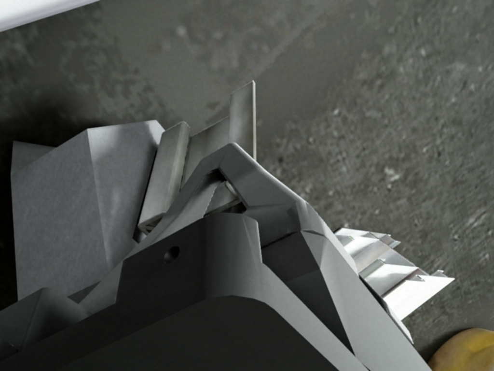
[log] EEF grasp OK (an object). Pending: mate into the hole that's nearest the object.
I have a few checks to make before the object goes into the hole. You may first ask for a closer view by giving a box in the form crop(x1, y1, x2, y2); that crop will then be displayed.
crop(20, 80, 310, 370)
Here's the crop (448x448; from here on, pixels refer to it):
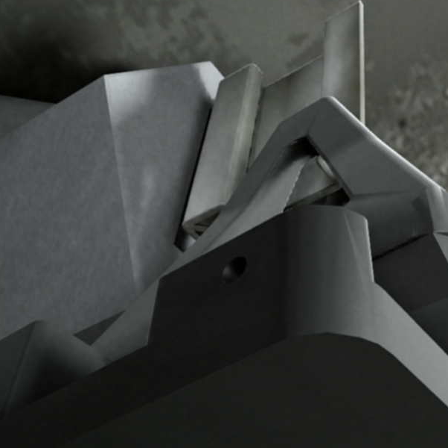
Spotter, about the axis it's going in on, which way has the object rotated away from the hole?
Counterclockwise
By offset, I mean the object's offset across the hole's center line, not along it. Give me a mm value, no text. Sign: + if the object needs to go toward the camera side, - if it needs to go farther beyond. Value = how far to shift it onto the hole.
-4.3
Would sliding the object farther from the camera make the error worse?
No
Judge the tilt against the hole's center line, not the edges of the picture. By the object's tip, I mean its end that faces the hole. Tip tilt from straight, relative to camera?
2.3° away from the camera.
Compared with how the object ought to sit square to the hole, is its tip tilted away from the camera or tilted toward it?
Away from the camera
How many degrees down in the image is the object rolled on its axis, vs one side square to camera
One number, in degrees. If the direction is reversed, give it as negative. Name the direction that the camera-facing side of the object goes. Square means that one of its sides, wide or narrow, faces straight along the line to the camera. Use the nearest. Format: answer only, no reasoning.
35.1
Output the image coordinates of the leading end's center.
[257, 203]
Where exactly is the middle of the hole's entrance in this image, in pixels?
[249, 225]
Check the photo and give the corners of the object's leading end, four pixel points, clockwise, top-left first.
[216, 82], [312, 188], [301, 336], [178, 225]
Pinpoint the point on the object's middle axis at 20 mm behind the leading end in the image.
[317, 174]
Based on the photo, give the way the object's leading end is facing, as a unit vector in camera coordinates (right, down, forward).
[-0.84, 0.41, 0.35]
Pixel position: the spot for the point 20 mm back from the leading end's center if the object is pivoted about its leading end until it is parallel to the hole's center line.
[318, 173]
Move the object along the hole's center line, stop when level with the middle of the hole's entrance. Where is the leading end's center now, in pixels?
[235, 214]
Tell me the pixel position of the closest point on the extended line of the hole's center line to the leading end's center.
[270, 215]
